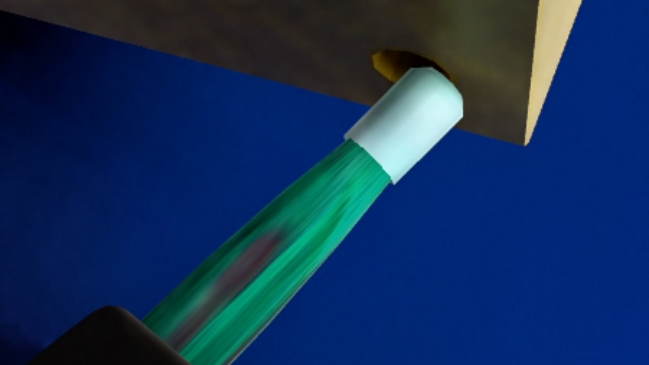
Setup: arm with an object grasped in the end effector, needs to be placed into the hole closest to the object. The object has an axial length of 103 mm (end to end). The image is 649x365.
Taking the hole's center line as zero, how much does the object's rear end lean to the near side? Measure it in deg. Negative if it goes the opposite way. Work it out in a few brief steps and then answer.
If it were straight, the object would be seen about 66° from end-on
It's seen about 77° from end-on
Its rear end leans 77 - 66 = 11° to the far side, so its leading end points to the near side
=> -11
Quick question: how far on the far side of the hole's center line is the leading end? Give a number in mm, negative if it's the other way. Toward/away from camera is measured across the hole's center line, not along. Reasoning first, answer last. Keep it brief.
Leading end at (446,82), hole at (411,71)
Gap along the axis ≈ 1.9 mm
Pushed straight in, it lands at (455,60)
Its miss has a component of 24.1 px to the near side
Scale that way ≈ 5.55 px/mm
Offset = 24.1 / 5.55 = 4.3 mm
=> -4.3
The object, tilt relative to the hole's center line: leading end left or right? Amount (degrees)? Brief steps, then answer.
Leading end at (446,82)
20 mm back along its center line: (261,266)
If it were straight, that would be at (353,320)
The difference has a component of 107.4 px left
At about 13.17 px/mm, that's 107.4 / 13.17 = 8.2 mm
Its rear end leans asin(8.2 / 20) = 24° that way, so its leading end points right
=> Right, 24°
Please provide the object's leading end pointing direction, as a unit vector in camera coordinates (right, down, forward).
[0.70, -0.70, -0.10]
